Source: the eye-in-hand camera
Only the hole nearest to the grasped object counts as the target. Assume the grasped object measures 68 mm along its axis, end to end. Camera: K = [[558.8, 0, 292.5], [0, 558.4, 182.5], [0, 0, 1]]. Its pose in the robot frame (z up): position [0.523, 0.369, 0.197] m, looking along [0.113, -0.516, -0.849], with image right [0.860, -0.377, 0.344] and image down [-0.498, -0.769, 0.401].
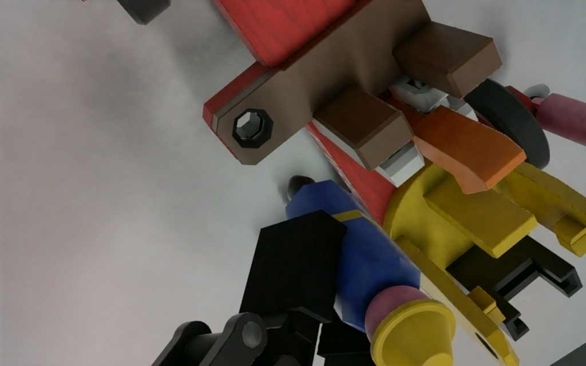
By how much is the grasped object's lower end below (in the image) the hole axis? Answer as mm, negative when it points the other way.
+7
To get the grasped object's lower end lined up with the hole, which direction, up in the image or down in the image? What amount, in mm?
7 mm up
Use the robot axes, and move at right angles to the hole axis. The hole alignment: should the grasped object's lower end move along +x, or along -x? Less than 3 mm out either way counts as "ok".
ok
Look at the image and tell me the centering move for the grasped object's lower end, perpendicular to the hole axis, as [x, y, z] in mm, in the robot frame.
[-1.2, 8.5, 0.0]
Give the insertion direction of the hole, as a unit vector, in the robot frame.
[0.00, 0.00, -1.00]
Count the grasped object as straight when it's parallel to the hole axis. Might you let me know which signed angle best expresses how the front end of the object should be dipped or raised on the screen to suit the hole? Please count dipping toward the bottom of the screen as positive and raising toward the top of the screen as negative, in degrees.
+1.5°
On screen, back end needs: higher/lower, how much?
Higher, 1.5°
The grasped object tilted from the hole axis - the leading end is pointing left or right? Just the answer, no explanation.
right
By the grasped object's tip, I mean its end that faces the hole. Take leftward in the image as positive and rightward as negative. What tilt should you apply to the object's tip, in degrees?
1.6°
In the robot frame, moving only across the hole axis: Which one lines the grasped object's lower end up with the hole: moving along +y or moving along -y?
+y
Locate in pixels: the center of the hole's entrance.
(252, 128)
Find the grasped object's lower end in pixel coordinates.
(296, 182)
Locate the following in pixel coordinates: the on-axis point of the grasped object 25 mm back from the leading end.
(332, 230)
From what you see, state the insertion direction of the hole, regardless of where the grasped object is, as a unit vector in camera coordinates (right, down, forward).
[-0.34, -0.40, 0.85]
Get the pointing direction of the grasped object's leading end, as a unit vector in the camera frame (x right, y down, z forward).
[-0.32, -0.43, 0.85]
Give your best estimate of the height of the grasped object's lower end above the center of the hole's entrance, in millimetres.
24
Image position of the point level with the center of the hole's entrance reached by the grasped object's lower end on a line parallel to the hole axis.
(268, 150)
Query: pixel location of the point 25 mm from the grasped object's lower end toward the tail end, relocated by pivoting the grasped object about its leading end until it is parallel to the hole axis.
(335, 227)
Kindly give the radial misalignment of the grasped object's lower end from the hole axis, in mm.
9
